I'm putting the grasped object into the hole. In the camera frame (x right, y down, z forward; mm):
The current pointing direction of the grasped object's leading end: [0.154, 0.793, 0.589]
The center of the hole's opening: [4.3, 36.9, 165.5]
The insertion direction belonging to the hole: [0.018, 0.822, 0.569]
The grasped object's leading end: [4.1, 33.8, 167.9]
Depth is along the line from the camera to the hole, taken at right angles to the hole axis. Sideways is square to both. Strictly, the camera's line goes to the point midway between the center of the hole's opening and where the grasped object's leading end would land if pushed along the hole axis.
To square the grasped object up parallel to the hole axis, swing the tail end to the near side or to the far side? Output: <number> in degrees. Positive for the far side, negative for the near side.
2.1
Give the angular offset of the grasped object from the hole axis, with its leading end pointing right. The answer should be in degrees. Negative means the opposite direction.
7.8
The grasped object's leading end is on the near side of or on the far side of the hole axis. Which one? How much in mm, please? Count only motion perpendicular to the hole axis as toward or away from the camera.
3.7 mm to the far side
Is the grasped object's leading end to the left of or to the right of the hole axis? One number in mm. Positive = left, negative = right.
0.2
